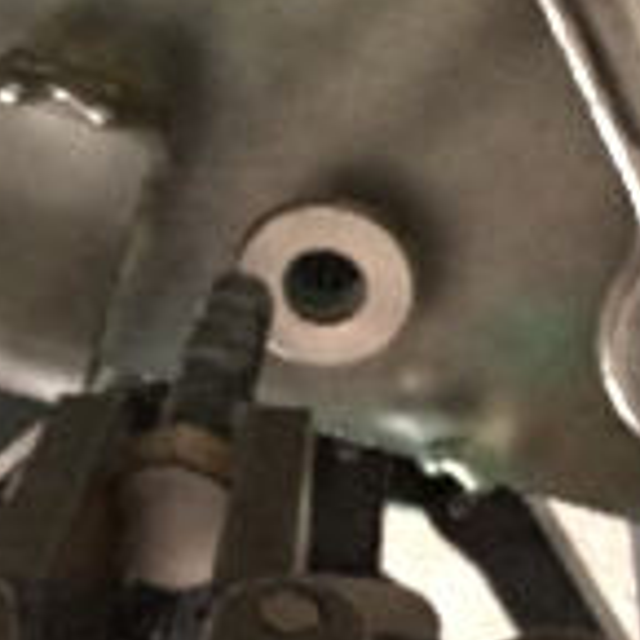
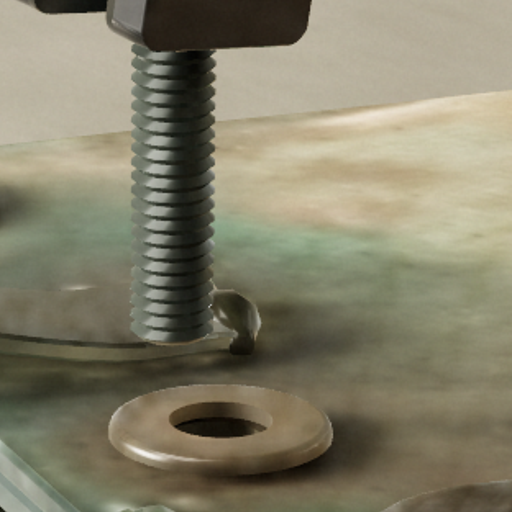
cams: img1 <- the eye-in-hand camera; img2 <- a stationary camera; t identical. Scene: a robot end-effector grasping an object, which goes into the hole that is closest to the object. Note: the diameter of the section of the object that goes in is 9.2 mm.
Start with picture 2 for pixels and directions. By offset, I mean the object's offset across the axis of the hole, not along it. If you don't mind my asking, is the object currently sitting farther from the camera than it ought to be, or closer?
farther

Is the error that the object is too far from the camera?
Yes

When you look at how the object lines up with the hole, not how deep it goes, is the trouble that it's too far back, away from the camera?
Yes

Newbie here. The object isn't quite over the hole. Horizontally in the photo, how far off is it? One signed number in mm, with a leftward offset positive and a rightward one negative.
+5.4 mm

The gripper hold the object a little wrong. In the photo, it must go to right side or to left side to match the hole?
Right side

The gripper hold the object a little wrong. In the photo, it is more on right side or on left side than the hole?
Left side
